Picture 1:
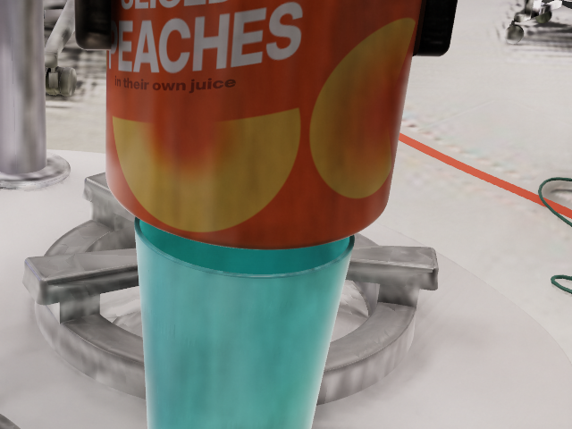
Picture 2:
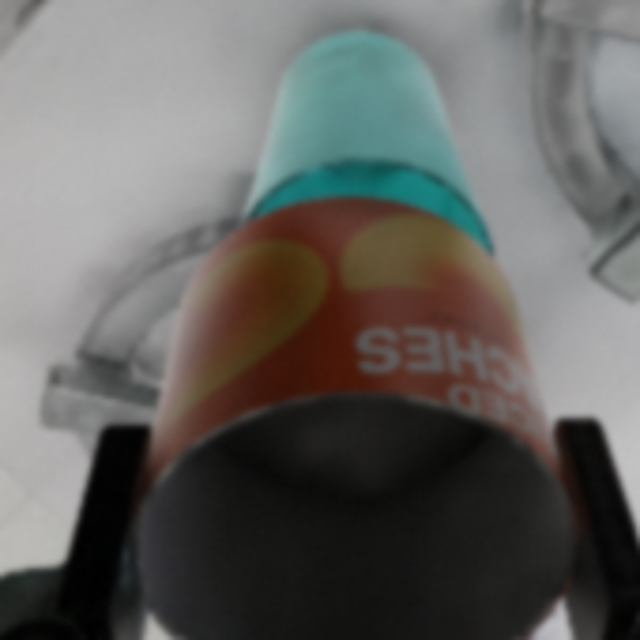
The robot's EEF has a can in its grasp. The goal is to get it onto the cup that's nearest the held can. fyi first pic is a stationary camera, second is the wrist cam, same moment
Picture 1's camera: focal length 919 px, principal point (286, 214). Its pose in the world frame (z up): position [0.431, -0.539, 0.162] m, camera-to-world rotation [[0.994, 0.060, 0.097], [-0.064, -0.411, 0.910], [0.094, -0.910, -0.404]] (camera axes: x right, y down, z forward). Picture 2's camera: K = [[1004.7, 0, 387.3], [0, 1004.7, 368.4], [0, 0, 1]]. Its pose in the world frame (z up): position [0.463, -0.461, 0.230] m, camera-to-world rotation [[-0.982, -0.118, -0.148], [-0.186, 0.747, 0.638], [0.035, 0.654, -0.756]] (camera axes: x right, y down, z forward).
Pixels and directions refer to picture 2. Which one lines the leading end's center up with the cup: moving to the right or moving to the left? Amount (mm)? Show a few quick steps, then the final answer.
Leading end at (349, 346), cup at (364, 275)
Gap along the axis ≈ 4.8 mm
Pushed straight on, it lands at (349, 330)
Its miss has a component of 16.0 px to the left
Scale that way ≈ 5.27 px/mm
Offset = 16.0 / 5.27 = 3.0 mm
Final answer: Right, 3.0 mm
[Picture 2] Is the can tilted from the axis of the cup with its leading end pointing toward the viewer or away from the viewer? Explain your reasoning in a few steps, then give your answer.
Leading end at (349, 346)
50 mm back along its center line: (355, 540)
If it were straight, that would be at (351, 555)
The difference has a component of 14.1 px toward the viewer
At about 4.22 px/mm, that's 14.1 / 4.22 = 3.3 mm
Its rear end leans asin(3.3 / 50) = 4° that way, so its leading end points away from the viewer
Final answer: Away
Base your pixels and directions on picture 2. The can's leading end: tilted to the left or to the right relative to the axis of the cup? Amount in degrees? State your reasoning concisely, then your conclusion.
Leading end at (349, 346)
50 mm back along its center line: (355, 540)
If it were straight, that would be at (351, 555)
The difference has a component of 4.6 px to the right
At about 6.6 px/mm, that's 4.6 / 6.6 = 0.7 mm
Its rear end leans asin(0.7 / 50) = 1° that way, so its leading end points to the left
Final answer: Left, 1 degree
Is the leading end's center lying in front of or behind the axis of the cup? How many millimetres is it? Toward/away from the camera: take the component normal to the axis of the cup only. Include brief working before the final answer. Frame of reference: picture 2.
Picture 2: leading end at (349, 346), cup at (364, 275)
Picture 1: leading end at (248, 181), cup at (245, 224)
Let g be the gap along the axis, d the offset away from picture 2's camera, and s the offset to the right in picture 2
s ≈ -3.0 mm
In picture 2 it looks 13.3 mm out along the axis: 0.58 g + 0.81 d + 0.01 s = 13.3
In picture 1 it looks 9.9 mm out along the axis: 0.91 g + 0.41 d - 0.1 s = 9.9
Solving: g = 4.6 mm, d = 13.1 mm
Final answer: Behind, 13.1 mm
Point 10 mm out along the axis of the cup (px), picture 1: (249, 182)
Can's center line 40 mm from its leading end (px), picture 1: (263, 12)
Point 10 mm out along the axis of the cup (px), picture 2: (365, 308)
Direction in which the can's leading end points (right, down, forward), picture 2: [-0.05, -0.60, 0.80]
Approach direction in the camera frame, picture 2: [-0.04, -0.65, 0.76]
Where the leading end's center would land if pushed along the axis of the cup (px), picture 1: (246, 200)
